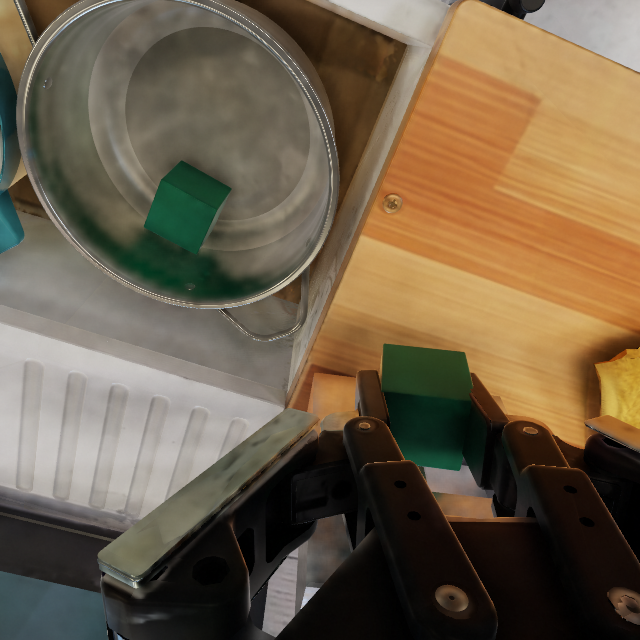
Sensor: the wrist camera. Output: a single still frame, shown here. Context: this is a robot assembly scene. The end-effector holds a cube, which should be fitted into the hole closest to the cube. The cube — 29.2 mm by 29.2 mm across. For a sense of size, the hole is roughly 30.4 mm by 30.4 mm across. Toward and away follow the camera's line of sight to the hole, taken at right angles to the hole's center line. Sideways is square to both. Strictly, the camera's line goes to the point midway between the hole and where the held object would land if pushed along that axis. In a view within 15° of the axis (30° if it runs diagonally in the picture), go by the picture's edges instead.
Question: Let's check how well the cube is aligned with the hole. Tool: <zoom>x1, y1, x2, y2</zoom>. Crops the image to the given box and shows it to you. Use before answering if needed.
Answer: <zoom>240, 260, 550, 570</zoom>
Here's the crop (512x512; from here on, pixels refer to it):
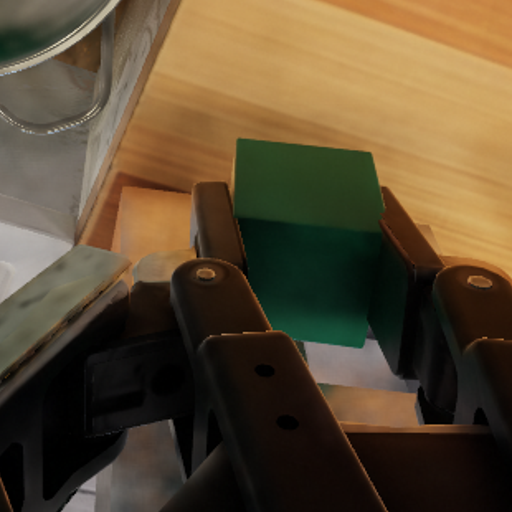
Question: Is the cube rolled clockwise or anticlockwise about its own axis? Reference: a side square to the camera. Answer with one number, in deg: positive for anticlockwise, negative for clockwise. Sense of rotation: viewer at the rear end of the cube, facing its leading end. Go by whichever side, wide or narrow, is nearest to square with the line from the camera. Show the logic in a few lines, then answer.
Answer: Across its leading end, its midline runs from x=220, y=283 to x=355, y=300
Square to the camera, that would run from x=221, y=276 to x=356, y=307
So it's rolled about 9° anticlockwise
Answer: 9
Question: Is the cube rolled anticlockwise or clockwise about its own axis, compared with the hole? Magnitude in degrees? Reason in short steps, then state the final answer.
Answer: Across its leading end, its midline runs from x=220, y=283 to x=355, y=300
Matched to the hole, that would run from x=220, y=289 to x=354, y=294
So it's rolled about 7° clockwise
Answer: 7° clockwise
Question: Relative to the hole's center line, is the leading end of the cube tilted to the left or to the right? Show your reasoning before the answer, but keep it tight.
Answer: Leading end at x=287, y=291
20 mm back along its center line: x=301, y=218
If it were straight, that would be at x=312, y=221
The difference has a component of 11.4 px to the left
At about 5.02 px/mm, that's 11.4 / 5.02 = 2.3 mm
Its rear end leans asin(2.3 / 20) = 7° that way, so its leading end points to the right
Answer: right
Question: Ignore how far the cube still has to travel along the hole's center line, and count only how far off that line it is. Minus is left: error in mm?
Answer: -18.5 mm
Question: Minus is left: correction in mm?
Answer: 18.5 mm
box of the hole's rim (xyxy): [288, 274, 458, 398]
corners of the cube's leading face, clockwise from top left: x=223, y=241, x=349, y=256, x=363, y=350, x=217, y=331
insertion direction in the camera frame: [-0.15, 0.85, 0.51]
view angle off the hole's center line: 49°
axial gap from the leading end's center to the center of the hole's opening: 4.5 mm
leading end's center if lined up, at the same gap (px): x=374, y=318
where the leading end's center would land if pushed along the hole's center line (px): x=282, y=306
